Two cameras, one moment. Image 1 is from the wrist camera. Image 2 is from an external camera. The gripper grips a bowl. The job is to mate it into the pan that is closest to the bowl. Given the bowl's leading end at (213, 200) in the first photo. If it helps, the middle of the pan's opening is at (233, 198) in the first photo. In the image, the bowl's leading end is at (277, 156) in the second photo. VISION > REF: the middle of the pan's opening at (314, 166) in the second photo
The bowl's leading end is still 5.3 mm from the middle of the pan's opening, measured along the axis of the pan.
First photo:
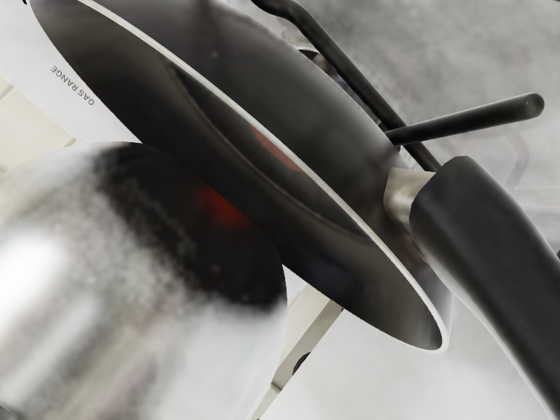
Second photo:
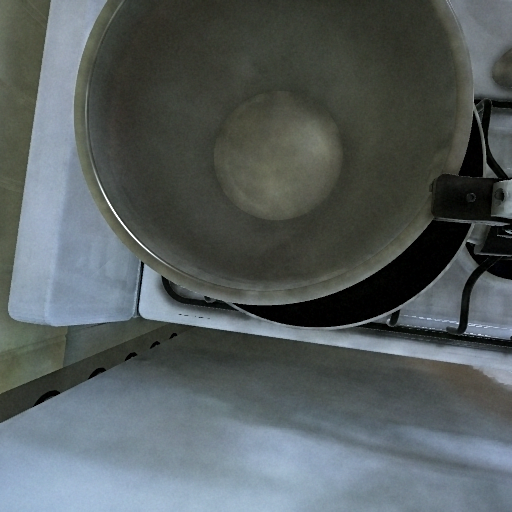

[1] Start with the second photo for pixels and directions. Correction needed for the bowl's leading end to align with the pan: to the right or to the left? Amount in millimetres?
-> right, 29.9 mm

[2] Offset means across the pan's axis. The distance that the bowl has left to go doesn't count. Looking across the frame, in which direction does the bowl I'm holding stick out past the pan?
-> To the left.

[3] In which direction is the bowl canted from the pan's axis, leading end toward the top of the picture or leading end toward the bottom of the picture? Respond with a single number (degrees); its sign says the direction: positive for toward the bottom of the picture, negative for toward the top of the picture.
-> -2

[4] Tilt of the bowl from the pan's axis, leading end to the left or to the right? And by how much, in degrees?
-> right, 1°

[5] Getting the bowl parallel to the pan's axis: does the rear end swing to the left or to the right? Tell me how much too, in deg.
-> right, 1°

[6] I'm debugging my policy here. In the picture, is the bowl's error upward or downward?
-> Upward

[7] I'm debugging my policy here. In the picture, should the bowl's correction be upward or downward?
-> Downward
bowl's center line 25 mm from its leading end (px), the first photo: (188, 230)
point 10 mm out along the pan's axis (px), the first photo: (222, 211)
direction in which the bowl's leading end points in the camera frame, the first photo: [0.61, -0.77, 0.17]
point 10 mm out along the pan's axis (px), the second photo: (314, 163)
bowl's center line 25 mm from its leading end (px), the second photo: (274, 147)
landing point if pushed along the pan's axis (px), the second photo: (277, 157)
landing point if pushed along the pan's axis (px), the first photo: (219, 194)

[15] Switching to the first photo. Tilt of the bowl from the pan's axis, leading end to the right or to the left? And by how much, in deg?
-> left, 1°
